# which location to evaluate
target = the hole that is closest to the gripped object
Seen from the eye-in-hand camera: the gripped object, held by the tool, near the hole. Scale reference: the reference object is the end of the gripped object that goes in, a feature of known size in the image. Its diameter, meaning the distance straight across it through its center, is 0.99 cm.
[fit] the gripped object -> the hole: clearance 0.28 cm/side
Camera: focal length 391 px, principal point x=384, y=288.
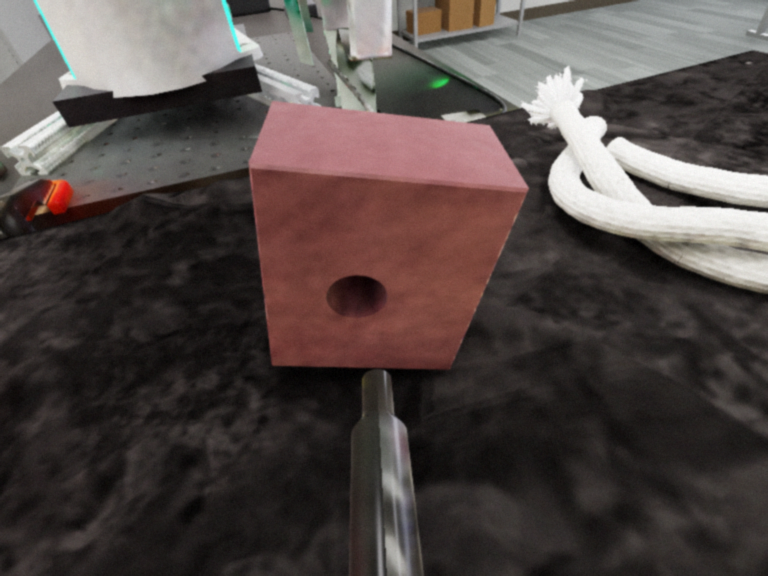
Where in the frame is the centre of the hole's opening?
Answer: x=357, y=297
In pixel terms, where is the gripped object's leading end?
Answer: x=376, y=379
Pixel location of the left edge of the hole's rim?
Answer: x=326, y=298
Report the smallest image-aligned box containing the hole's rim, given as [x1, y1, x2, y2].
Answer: [326, 275, 387, 317]
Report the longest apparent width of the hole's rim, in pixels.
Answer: 61 px
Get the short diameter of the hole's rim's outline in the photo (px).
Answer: 42 px
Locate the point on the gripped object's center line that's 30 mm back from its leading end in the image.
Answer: x=384, y=535
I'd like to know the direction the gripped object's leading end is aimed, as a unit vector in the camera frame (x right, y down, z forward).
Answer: [-0.05, -0.56, 0.83]
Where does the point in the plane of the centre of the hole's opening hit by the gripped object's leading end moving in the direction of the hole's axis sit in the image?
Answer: x=371, y=292
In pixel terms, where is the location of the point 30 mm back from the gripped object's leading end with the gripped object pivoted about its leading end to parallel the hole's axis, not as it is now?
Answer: x=386, y=549
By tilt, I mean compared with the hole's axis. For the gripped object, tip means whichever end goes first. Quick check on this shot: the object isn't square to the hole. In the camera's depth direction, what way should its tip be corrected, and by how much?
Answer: Toward the camera, 11°
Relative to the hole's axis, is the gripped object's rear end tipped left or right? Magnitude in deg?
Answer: Left, 1°
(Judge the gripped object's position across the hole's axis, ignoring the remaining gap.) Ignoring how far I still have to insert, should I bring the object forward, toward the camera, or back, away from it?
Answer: I should bring it back.
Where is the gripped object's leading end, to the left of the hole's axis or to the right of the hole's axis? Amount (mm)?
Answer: Right, 3.8 mm
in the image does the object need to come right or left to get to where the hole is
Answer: left
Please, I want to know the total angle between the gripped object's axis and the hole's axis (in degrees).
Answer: 11°
